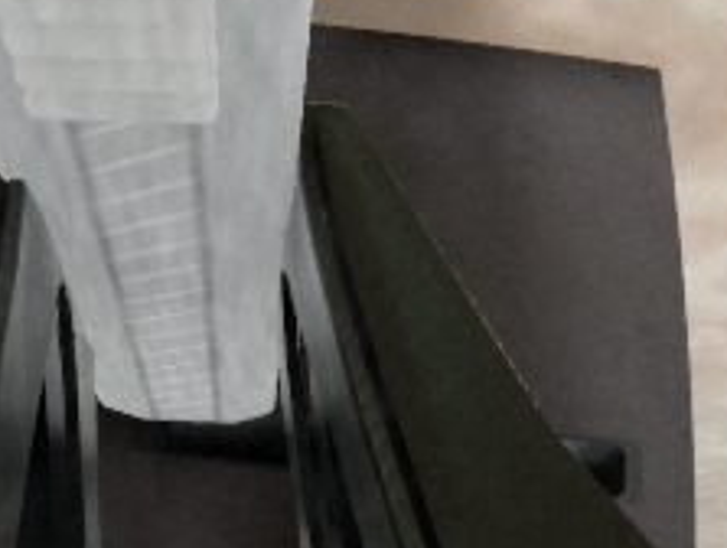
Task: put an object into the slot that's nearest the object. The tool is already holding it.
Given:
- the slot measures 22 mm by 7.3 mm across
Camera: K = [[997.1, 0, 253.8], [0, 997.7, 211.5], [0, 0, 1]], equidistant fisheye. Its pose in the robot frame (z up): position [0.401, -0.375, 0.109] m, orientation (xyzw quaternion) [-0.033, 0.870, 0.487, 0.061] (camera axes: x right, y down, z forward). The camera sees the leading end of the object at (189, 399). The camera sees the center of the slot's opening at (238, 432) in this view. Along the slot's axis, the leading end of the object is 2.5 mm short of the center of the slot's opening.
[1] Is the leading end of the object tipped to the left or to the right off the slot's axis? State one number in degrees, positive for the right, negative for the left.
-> 0
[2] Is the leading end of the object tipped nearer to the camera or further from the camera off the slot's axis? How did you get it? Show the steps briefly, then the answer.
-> If it were straight, the object would be seen about 21° from end-on
It's seen about 17° from end-on
Its rear end leans 21 - 17 = 4° nearer to the camera, so its leading end points further from the camera
So: further
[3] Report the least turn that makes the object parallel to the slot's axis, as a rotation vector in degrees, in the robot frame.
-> [4, 0, 1]
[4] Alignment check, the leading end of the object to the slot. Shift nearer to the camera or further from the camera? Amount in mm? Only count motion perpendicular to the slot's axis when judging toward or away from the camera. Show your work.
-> Leading end at (189, 399), slot at (238, 432)
Gap along the axis ≈ 2.5 mm
Pushed straight in, it lands at (190, 406)
Its miss has a component of 30.7 px further from the camera
Scale that way ≈ 7.42 px/mm
Offset = 30.7 / 7.42 = 4.1 mm
So: nearer, 4.1 mm
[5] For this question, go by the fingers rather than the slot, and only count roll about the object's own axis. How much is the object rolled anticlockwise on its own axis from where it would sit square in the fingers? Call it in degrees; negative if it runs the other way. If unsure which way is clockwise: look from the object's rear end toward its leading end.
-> -8
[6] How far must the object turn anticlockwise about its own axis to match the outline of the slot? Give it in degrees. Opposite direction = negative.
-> -6
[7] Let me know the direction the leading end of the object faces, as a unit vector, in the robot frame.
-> [0.03, 1.00, -0.06]
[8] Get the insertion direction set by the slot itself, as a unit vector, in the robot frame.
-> [0.00, 1.00, 0.00]
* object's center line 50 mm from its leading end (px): (161, 213)
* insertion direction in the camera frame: [0.00, 0.52, 0.85]
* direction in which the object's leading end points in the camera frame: [-0.01, 0.47, 0.89]
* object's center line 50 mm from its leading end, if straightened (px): (152, 177)
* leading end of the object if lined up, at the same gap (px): (237, 425)
